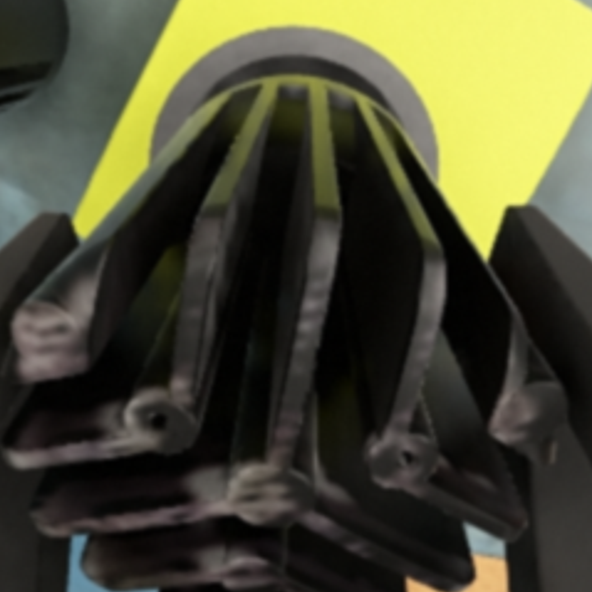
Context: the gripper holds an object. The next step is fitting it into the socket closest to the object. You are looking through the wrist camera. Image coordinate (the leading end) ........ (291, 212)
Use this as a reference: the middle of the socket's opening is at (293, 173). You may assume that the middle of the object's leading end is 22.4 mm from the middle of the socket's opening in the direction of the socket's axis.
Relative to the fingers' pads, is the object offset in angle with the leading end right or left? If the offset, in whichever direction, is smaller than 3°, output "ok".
ok
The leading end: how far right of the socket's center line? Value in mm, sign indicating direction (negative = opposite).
0.0
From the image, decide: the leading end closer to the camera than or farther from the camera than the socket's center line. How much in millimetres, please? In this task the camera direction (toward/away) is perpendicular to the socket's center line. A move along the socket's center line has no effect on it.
Farther, 0.9 mm
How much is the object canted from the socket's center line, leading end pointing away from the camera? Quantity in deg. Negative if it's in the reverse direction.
3
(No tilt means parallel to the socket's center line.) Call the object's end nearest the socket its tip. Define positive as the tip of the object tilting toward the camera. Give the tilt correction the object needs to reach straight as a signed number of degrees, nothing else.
3
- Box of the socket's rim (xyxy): [177, 55, 411, 279]
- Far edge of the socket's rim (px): (289, 280)
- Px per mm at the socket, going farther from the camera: 4.5
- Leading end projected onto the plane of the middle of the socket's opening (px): (293, 177)
